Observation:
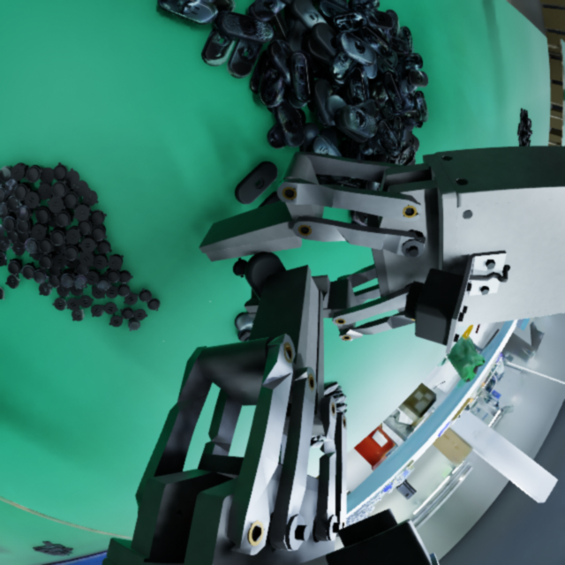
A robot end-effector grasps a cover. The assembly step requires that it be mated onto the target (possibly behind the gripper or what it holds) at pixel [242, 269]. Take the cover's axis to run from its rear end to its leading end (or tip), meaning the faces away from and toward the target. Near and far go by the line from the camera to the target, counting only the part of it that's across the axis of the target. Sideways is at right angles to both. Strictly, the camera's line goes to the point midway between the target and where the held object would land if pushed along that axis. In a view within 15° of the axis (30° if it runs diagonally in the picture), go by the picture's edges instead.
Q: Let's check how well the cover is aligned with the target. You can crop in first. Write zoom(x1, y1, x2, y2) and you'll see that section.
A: zoom(200, 220, 320, 340)
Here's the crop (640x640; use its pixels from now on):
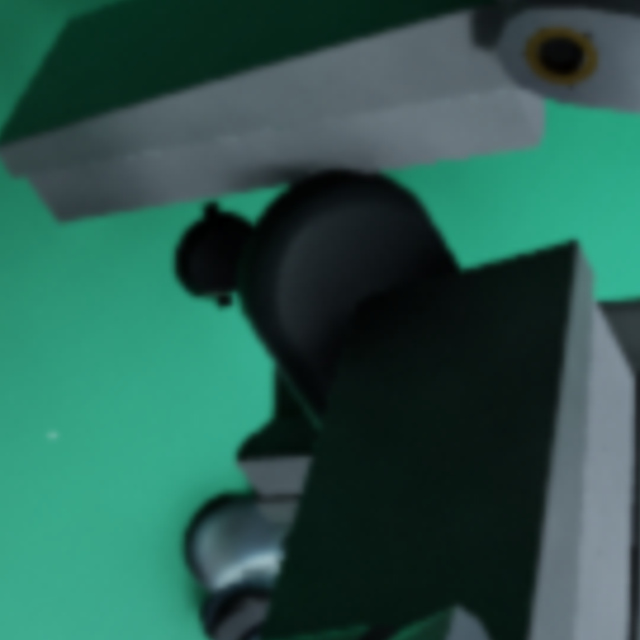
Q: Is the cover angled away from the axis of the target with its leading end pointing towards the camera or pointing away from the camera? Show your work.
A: If it were straight, the cover would be seen about 42° from end-on
It's seen about 37° from end-on
Its rear end leans 42 - 37 = 5° towards the camera, so its leading end points away from the camera
Answer: away
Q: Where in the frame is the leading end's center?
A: (388, 353)
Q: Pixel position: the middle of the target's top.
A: (225, 262)
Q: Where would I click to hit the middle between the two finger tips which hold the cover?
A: (509, 372)
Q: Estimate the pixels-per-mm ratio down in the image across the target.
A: 8.2
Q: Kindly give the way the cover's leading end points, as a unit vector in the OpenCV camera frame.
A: [-0.49, -0.38, 0.78]
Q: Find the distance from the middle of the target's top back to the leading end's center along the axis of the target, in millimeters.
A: 34.8 mm
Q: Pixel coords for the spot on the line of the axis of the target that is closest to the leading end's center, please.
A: (369, 391)
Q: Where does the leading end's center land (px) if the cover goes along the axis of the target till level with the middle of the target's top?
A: (240, 228)
